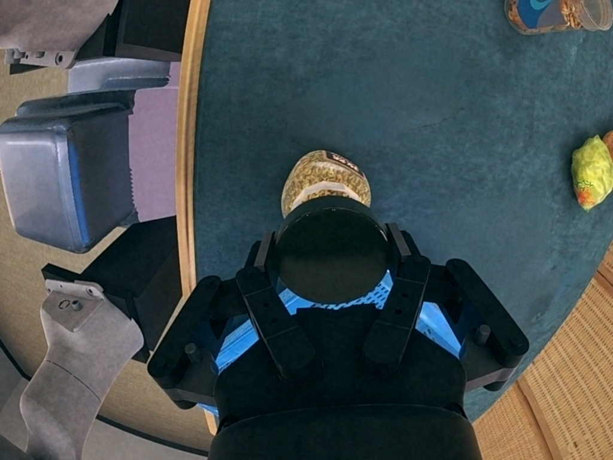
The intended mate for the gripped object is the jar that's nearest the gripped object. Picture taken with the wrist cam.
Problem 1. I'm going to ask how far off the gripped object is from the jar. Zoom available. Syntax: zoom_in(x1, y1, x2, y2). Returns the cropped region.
zoom_in(210, 140, 420, 350)
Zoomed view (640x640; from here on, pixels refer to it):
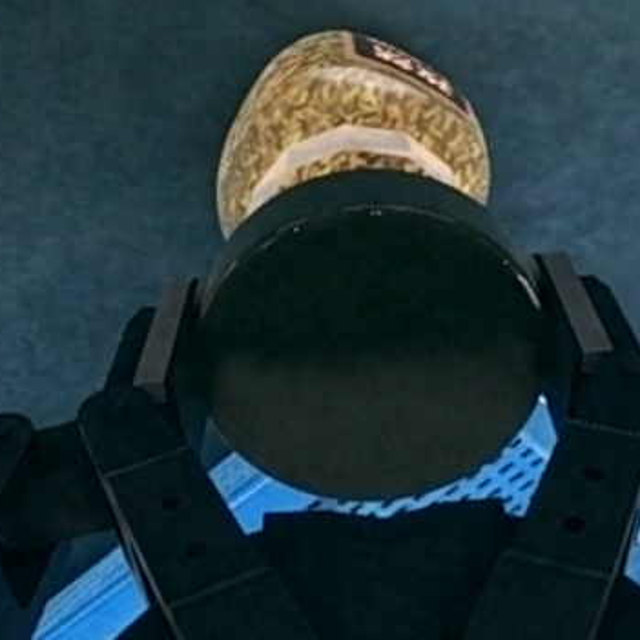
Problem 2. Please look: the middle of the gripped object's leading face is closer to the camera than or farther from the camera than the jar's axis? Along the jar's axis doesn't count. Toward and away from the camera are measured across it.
closer
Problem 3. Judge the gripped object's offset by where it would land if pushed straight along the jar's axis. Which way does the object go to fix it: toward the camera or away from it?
Away from the camera, 7.5 mm.
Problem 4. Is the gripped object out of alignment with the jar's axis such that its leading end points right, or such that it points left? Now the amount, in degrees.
1° right
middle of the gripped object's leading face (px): (369,321)
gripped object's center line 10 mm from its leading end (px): (371,349)
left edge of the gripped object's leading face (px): (207,336)
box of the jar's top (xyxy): [243, 144, 474, 354]
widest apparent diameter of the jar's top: 233 px
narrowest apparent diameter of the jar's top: 209 px
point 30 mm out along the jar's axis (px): (366,318)
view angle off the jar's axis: 26°
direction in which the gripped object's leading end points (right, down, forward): [0.04, -0.47, 0.88]
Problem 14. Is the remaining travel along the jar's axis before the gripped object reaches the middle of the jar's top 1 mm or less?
no
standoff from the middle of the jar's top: 43.9 mm
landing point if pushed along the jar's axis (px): (359,227)
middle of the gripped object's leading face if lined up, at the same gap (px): (370,353)
